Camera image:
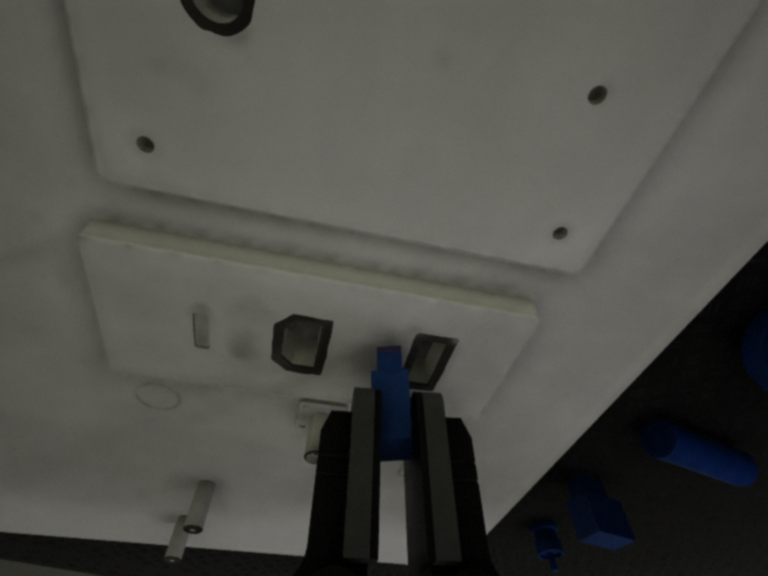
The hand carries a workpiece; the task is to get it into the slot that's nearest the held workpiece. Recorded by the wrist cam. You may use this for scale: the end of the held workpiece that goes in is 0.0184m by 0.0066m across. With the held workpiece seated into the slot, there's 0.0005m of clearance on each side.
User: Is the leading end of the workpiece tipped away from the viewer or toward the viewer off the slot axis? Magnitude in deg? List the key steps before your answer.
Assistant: If it were straight, the workpiece would be seen about 50° from end-on
It's seen about 49° from end-on
Its rear end leans 50 - 49 = 1° toward the viewer, so its leading end points away from the viewer
Final answer: 1° away
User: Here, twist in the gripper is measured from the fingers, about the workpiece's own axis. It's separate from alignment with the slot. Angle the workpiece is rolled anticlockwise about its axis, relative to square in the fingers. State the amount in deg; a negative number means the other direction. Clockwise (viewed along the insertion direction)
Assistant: 11
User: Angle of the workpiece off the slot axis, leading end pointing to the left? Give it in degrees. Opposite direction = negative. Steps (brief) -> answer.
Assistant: Leading end at [391, 368]
20 mm back along its center line: [393, 429]
If it were straight, that would be at [392, 429]
The difference has a component of 0.7 px to the right
At about 3.95 px/mm, that's 0.7 / 3.95 = 0.2 mm
Its rear end leans asin(0.2 / 20) = 1° that way, so its leading end points to the left
Final answer: 1
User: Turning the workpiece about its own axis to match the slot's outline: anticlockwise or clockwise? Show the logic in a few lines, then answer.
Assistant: Across its leading end, its midline runs from [379, 368] to [402, 367]
Matched to the slot, that would run from [380, 366] to [402, 369]
So it's rolled about 18° anticlockwise
Final answer: clockwise
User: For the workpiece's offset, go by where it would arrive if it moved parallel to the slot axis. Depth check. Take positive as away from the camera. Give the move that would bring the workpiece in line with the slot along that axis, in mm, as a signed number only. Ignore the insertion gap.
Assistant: +2.8
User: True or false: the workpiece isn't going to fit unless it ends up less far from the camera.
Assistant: False
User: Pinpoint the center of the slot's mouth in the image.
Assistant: [425, 364]
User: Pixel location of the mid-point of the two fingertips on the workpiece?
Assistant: [392, 432]
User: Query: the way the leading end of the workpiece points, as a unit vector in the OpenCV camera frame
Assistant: [-0.01, -0.63, 0.78]
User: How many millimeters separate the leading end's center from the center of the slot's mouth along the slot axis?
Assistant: 3.0 mm
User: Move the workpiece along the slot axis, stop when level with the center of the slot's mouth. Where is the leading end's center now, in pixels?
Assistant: [391, 360]
